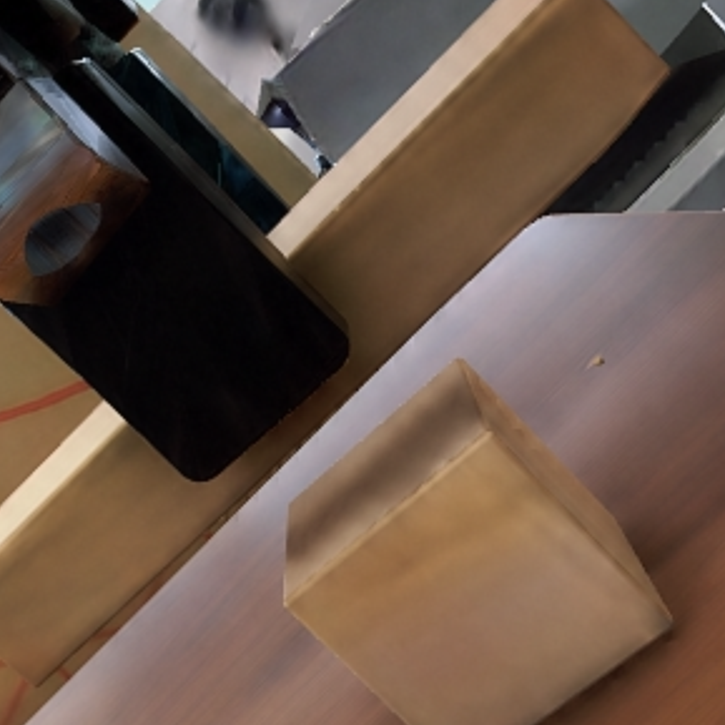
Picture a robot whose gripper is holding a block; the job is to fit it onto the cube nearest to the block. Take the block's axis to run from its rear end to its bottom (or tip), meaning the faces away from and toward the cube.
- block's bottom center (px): (320, 385)

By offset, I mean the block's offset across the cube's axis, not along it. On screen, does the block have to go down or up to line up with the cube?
Down

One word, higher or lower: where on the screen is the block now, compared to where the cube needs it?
higher

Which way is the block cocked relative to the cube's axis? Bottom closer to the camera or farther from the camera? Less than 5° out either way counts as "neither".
neither

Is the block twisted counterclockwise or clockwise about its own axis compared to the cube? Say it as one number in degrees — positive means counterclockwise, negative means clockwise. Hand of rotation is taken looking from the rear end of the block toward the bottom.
1

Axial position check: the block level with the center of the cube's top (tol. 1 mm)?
no
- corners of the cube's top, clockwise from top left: (283, 504), (461, 350), (492, 429), (277, 608)
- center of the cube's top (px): (374, 471)
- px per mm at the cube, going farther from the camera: 2.6
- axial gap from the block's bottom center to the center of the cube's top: 11.4 mm
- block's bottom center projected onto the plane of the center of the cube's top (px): (389, 455)

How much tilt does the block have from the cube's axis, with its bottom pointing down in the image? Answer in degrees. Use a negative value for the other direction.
-1

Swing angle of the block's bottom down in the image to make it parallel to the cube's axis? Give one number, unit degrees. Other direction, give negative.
1
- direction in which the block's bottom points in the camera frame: [0.73, 0.67, 0.16]
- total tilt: 1°
